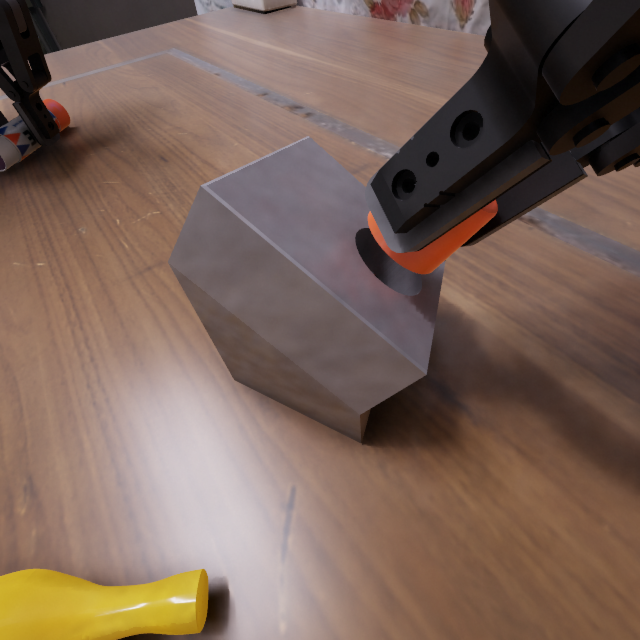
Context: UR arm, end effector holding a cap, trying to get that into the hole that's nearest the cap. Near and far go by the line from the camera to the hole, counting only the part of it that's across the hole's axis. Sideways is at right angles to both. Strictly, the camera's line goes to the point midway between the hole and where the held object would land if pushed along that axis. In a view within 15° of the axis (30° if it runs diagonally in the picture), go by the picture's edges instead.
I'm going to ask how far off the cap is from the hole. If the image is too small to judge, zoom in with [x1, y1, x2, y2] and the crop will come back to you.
[310, 170, 460, 320]
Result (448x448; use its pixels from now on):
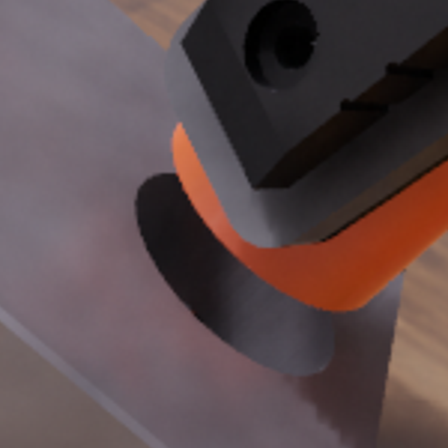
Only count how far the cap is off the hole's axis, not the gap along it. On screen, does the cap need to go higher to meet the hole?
No
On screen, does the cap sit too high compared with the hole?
Yes
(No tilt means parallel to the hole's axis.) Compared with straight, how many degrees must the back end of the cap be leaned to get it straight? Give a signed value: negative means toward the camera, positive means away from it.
+3°
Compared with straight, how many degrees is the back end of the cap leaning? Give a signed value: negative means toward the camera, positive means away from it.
-3°
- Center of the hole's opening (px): (238, 270)
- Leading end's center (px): (276, 209)
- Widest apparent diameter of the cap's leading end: 259 px
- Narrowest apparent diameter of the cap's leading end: 116 px
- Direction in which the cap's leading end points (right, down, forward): [-0.51, 0.53, 0.68]
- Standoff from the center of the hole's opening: 7.9 mm
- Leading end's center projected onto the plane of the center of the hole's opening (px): (226, 258)
